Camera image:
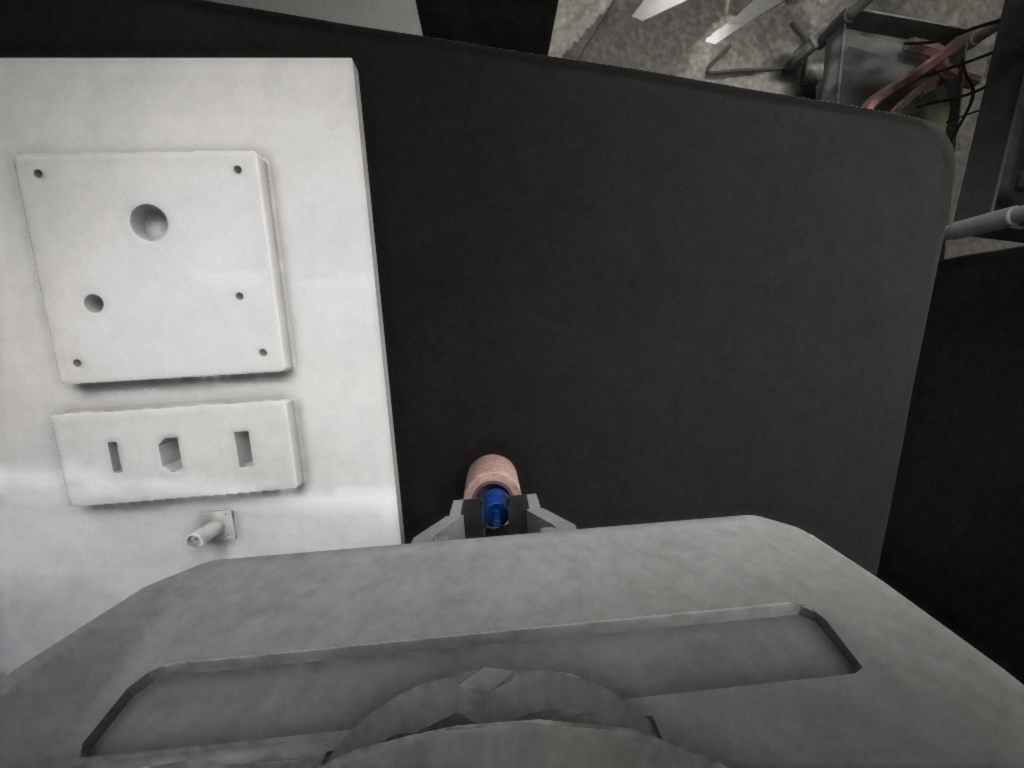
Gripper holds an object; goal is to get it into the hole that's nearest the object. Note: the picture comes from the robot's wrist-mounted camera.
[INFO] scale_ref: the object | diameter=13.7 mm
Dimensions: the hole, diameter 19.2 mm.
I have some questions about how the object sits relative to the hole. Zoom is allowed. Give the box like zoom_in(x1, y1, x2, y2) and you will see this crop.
zoom_in(450, 450, 550, 550)
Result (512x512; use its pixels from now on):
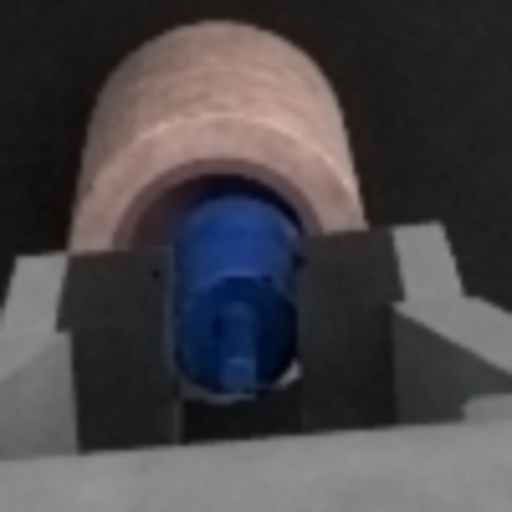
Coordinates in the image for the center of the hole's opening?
(218, 261)
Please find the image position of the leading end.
(235, 258)
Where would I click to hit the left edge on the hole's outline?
(126, 266)
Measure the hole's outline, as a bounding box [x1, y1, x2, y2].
[126, 172, 310, 349]
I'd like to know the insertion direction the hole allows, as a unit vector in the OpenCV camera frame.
[-0.07, -0.10, 0.99]
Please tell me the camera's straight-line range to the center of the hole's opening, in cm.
18.2 cm
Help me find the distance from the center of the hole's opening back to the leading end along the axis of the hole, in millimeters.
4
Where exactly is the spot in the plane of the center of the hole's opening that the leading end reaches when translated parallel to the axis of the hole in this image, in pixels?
(234, 242)
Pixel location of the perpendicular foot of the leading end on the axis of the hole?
(219, 277)
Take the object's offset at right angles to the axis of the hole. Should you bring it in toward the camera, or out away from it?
Out away from it
